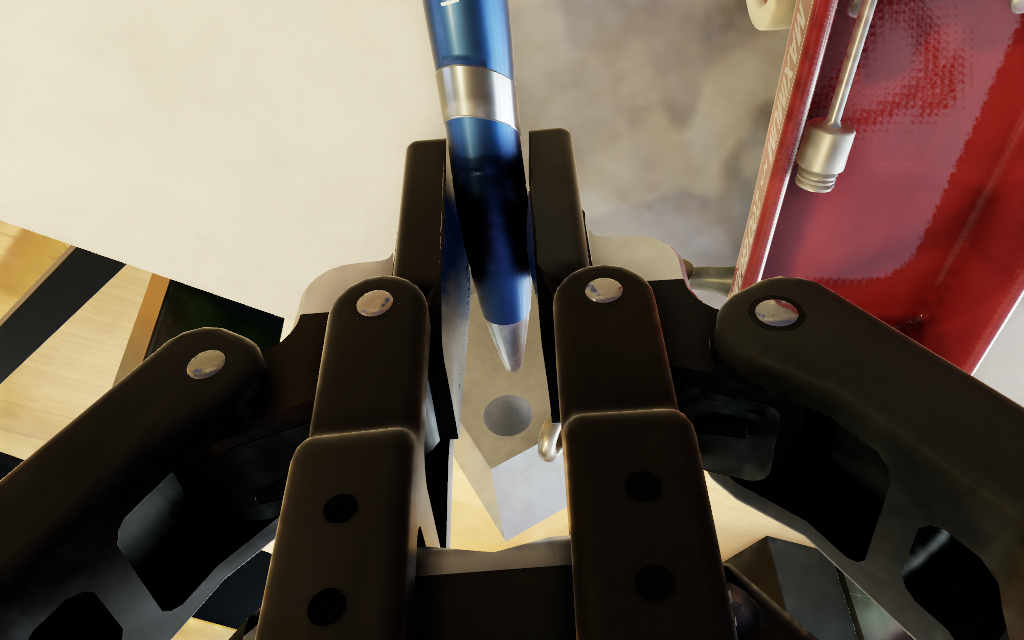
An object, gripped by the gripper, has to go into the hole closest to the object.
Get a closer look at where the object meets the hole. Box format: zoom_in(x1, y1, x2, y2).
zoom_in(370, 200, 680, 510)
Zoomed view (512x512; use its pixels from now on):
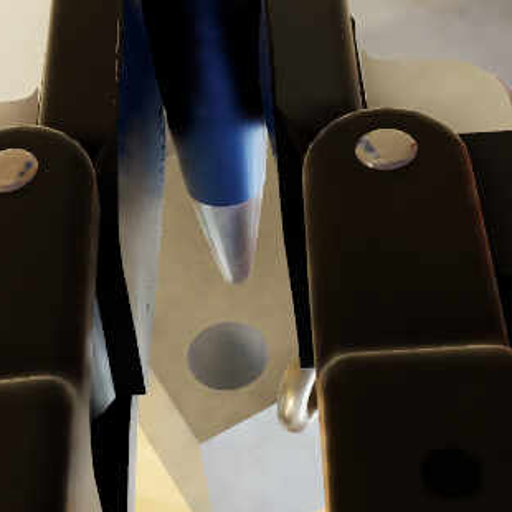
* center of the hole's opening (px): (227, 355)
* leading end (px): (237, 277)
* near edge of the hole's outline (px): (233, 389)
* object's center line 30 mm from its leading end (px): (209, 66)
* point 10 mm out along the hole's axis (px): (220, 308)
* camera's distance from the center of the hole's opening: 17.1 cm
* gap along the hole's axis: 20.1 mm
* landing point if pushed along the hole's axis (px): (251, 375)

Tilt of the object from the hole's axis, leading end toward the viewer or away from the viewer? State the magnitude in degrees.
toward, 6°

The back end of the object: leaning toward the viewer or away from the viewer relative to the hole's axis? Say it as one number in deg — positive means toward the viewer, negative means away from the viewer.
-6

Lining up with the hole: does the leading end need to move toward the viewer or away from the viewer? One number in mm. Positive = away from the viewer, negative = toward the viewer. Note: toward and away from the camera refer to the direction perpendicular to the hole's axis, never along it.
3.5
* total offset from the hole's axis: 4.3 mm
